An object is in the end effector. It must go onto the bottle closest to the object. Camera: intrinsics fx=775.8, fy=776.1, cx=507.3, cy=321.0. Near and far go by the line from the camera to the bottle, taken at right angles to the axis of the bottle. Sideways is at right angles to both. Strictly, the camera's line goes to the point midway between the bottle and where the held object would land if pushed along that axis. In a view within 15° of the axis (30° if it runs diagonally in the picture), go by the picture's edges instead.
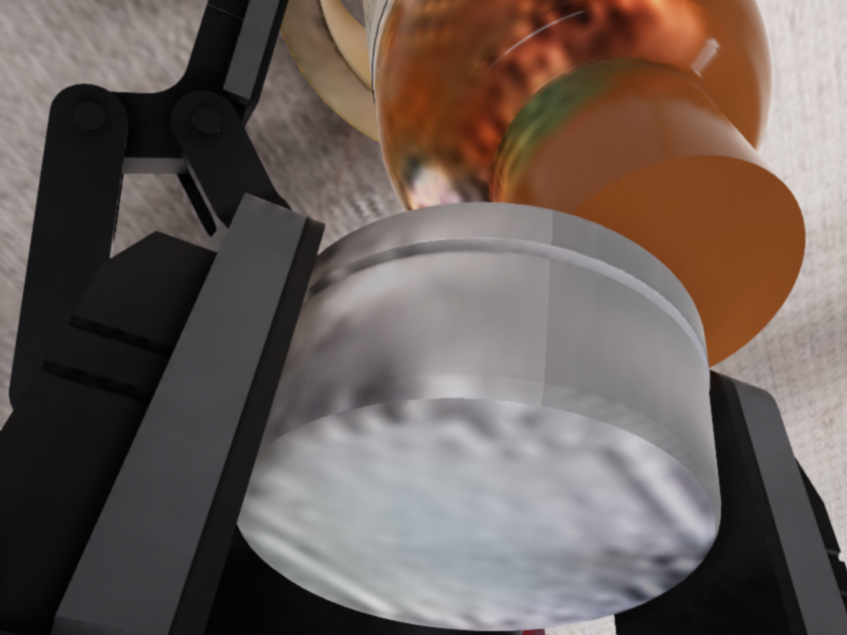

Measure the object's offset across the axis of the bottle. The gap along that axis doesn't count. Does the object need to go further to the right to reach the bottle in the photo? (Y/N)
Y
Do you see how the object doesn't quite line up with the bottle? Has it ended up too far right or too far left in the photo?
It's ended up too far left.
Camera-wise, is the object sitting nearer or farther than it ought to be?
nearer
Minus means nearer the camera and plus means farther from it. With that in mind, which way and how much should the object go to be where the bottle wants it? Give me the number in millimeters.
+12.1 mm
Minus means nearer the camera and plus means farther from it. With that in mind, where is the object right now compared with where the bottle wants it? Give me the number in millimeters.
-12.1 mm
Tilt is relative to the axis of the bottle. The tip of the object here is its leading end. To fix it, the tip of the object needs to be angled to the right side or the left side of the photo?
It needs to be angled to the left side.
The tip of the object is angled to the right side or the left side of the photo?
It is angled to the right side.
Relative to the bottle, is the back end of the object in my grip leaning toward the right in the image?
No
